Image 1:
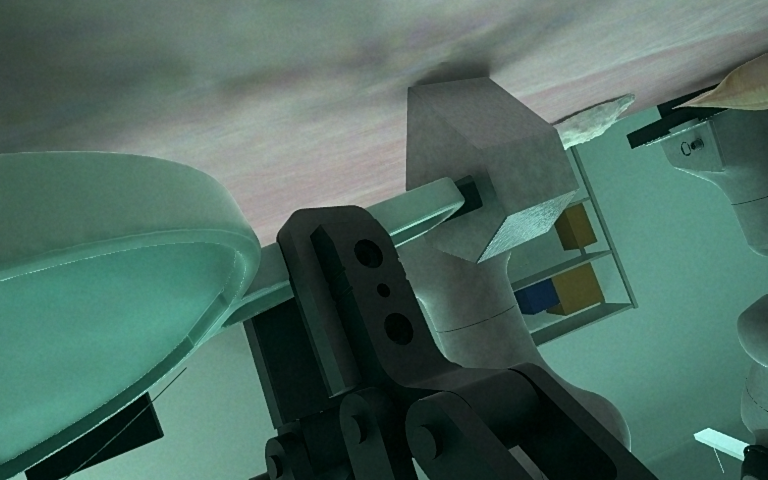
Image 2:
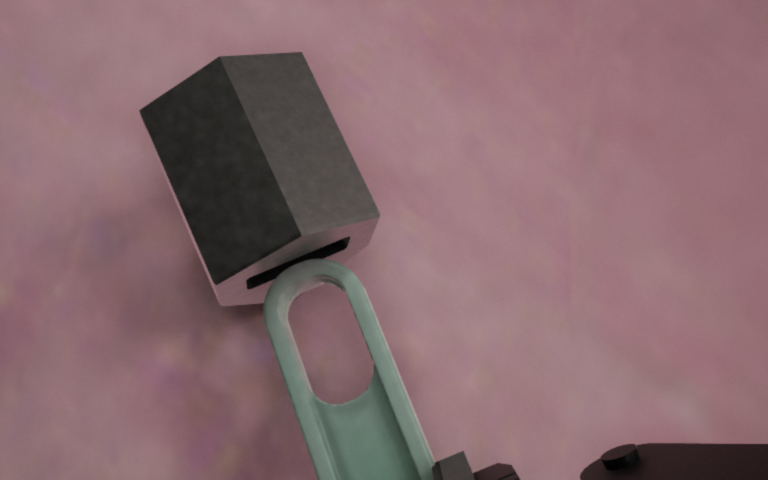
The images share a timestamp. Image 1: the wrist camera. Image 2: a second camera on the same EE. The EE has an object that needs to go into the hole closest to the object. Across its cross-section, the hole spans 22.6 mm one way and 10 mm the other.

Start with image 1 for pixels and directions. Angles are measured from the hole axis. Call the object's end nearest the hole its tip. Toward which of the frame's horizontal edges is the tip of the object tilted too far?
Toward the top edge
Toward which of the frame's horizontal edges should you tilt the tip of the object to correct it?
Toward the bottom edge
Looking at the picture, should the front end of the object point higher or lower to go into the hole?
lower
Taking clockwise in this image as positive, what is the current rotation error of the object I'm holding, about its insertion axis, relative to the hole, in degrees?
-13°
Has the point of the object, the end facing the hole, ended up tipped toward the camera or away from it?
Away from it
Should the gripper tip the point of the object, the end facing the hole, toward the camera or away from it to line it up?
Toward the camera
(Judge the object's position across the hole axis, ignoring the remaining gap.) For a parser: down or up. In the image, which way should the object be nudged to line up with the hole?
down
